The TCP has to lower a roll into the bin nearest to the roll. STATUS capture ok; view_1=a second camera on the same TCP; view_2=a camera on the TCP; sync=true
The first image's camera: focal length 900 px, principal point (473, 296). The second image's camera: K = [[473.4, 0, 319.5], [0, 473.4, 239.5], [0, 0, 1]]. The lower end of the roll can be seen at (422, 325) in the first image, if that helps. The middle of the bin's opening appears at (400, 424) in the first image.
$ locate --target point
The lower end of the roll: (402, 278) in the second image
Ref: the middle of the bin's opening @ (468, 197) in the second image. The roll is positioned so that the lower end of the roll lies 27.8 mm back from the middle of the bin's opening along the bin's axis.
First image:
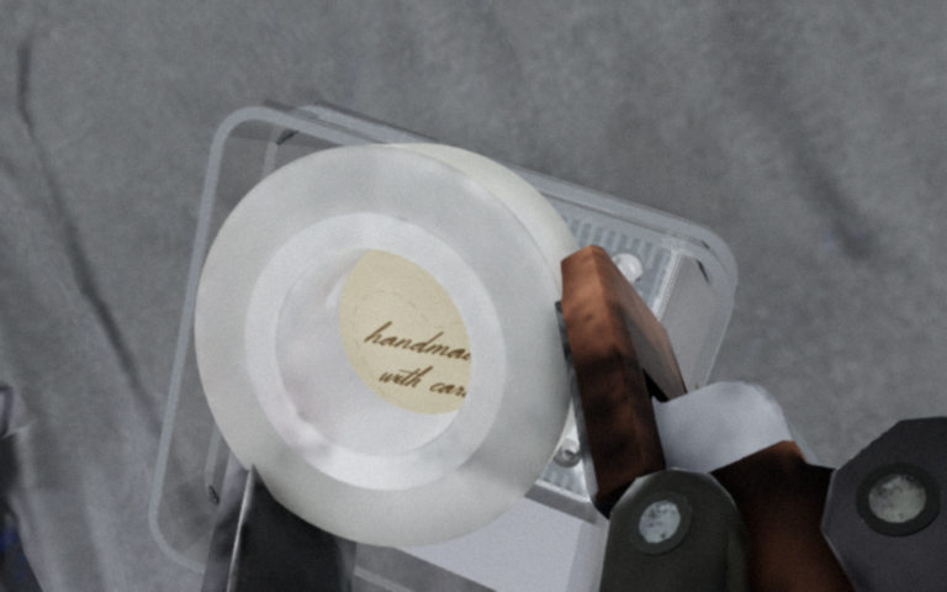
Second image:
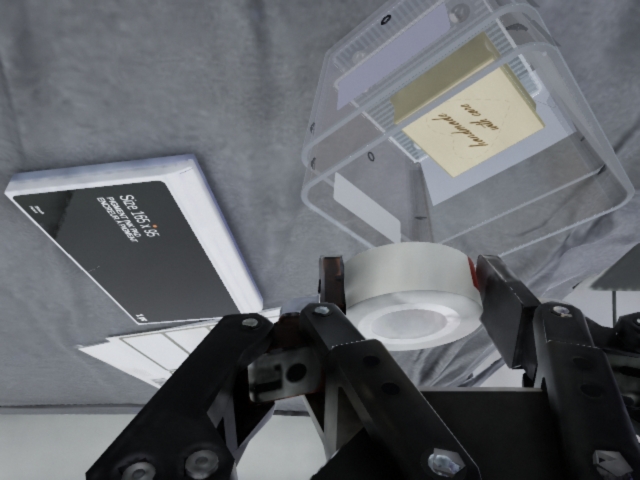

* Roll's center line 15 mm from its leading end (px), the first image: (382, 347)
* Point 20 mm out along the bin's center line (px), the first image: (356, 464)
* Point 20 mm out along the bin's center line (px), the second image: (479, 238)
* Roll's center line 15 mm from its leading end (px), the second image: (407, 314)
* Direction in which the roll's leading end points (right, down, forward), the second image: [-0.01, -0.83, 0.55]
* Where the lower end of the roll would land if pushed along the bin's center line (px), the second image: (394, 221)
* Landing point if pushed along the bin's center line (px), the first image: (477, 288)

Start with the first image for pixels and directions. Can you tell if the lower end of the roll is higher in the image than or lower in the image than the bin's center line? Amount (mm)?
Higher, 27 mm

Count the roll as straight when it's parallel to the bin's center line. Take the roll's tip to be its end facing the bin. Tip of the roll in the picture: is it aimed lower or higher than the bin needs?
lower

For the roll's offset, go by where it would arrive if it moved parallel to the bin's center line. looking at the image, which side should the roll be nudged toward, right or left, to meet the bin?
left

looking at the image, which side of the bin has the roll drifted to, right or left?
right
